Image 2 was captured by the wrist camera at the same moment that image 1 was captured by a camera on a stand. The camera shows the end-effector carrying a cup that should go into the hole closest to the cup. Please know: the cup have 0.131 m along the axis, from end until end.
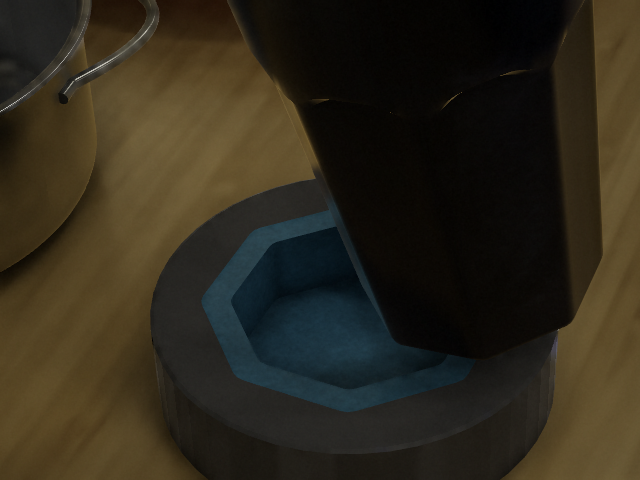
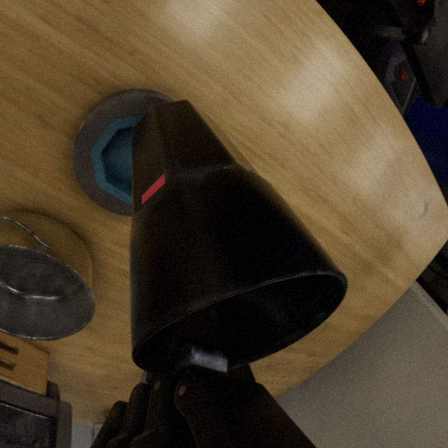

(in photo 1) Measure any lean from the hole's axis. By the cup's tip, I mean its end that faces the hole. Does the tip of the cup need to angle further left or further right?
Further left

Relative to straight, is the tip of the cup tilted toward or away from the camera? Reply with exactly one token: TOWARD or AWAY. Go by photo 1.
AWAY

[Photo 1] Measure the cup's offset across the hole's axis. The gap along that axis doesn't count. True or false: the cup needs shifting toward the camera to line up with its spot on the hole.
False

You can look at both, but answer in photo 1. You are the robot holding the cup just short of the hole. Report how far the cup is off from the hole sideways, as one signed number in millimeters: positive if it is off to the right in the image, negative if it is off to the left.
+29.0 mm

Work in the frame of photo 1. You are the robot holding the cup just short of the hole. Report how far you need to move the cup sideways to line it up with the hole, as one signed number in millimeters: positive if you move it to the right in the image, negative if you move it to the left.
-29.0 mm

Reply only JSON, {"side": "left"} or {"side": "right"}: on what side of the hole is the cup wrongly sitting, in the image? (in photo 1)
{"side": "right"}
